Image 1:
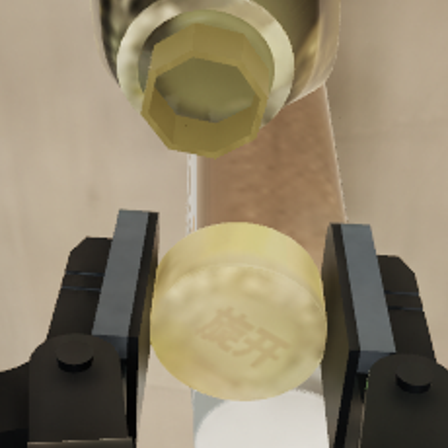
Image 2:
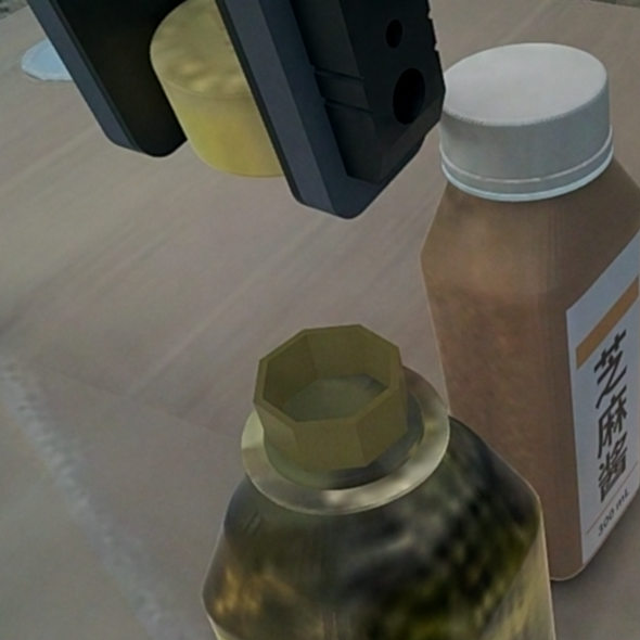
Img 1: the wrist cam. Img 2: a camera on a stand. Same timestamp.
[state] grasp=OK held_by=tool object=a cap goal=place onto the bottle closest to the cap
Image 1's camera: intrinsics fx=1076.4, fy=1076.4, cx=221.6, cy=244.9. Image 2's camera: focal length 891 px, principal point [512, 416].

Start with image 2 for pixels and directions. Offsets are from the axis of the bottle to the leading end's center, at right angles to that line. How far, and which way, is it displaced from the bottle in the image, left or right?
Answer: 4.6 mm right

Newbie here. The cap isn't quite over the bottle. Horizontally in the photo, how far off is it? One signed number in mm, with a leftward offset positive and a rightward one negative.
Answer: -4.6 mm

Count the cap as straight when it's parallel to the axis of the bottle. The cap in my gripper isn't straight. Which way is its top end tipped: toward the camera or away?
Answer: Toward the camera.

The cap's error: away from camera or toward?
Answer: Away from the camera.

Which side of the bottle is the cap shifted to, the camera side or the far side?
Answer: The far side, 15.5 mm.

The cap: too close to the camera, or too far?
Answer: Too far

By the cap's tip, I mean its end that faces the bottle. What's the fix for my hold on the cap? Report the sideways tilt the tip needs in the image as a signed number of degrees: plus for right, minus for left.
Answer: -4.6°
